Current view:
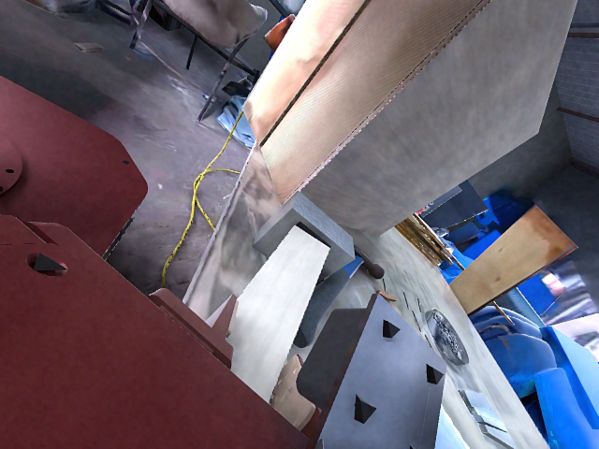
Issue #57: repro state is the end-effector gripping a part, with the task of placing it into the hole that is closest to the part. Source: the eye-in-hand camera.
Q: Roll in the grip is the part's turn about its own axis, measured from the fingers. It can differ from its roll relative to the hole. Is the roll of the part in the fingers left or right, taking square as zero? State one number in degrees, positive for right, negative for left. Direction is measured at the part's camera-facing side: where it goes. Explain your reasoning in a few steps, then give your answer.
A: Across its leading end, its midline runs from (292, 228) to (327, 251)
Square in the fingers, that would run from (295, 225) to (324, 254)
So it's rolled about 16° left
Answer: -16
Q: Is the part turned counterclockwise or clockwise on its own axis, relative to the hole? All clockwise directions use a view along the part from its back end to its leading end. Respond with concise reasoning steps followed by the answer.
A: Across its leading end, its midline runs from (292, 228) to (327, 251)
Matched to the hole, that would run from (295, 225) to (324, 254)
So it's rolled about 15° counterclockwise
Answer: counterclockwise
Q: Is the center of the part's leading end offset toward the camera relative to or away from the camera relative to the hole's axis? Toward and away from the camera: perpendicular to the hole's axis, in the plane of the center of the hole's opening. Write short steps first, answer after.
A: Leading end at (310, 239), hole at (311, 237)
Gap along the axis ≈ 9.5 mm
Pushed straight in, it lands at (310, 234)
Its miss has a component of 3.1 px toward the camera
Scale that way ≈ 0.71 px/mm
Offset = 3.1 / 0.71 = 4.4 mm
Answer: toward
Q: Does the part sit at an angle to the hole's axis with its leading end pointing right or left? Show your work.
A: Leading end at (310, 239)
50 mm back along its center line: (292, 269)
If it were straight, that would be at (304, 275)
The difference has a component of 12.7 px left
At about 1.14 px/mm, that's 12.7 / 1.14 = 11.1 mm
Its back end leans asin(11.1 / 50) = 13° that way, so its leading end points right
Answer: right
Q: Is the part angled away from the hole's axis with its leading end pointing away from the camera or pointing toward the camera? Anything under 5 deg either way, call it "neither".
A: neither
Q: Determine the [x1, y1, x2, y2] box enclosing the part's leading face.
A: [290, 224, 330, 255]
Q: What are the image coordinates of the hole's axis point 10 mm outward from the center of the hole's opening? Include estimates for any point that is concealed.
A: (310, 243)
